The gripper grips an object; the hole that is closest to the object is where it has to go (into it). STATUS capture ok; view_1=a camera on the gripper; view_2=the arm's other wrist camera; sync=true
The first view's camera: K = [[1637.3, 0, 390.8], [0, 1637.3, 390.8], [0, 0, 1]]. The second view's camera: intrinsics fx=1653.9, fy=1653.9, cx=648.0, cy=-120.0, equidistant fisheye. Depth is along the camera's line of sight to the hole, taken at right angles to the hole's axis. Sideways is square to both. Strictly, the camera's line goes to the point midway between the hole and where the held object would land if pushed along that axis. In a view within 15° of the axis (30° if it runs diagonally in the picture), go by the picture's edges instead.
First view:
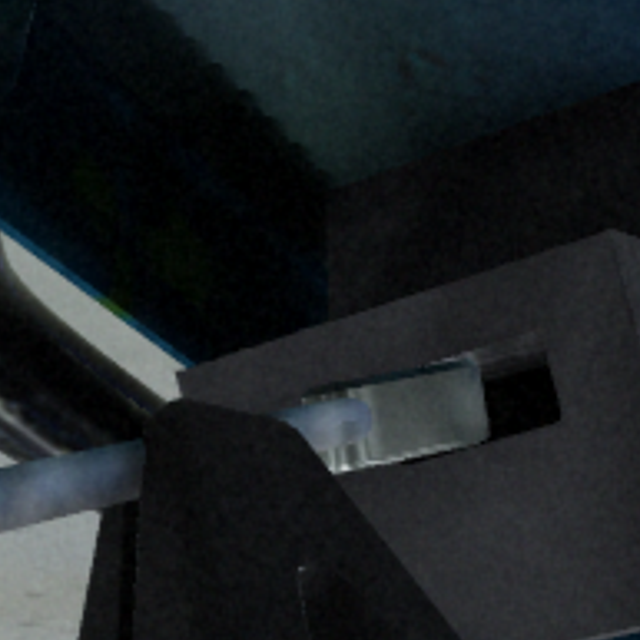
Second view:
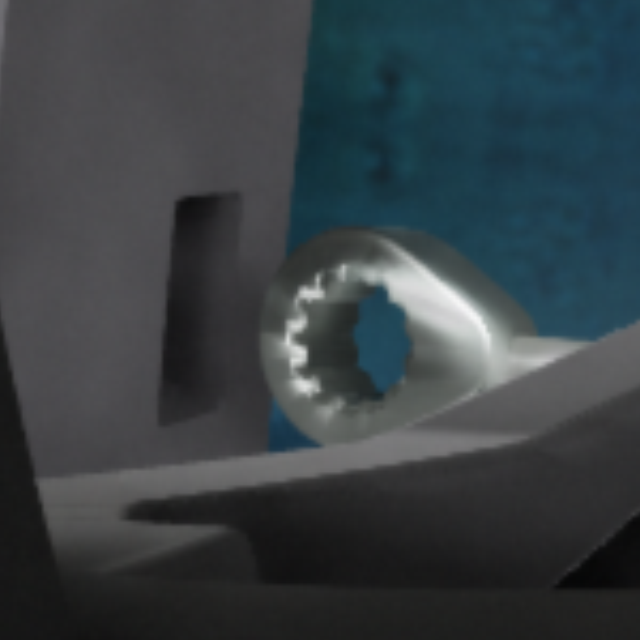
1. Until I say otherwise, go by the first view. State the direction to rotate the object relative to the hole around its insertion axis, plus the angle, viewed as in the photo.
counterclockwise, 7°
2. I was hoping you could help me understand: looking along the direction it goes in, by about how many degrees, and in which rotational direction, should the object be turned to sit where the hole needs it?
7° counterclockwise
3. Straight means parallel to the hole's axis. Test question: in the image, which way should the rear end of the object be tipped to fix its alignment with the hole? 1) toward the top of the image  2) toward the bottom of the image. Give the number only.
1
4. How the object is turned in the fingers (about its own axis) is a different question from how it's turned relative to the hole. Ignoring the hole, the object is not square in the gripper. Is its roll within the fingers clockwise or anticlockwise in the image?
Clockwise
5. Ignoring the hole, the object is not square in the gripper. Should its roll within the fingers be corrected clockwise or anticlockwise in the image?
Anticlockwise
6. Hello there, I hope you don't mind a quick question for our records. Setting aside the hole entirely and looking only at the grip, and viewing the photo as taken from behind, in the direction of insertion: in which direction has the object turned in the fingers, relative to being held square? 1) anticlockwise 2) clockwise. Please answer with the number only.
2
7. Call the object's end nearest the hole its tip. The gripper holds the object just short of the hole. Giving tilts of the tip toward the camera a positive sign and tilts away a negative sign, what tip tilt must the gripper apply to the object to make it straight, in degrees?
-6°
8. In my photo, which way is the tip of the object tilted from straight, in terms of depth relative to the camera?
Toward the camera
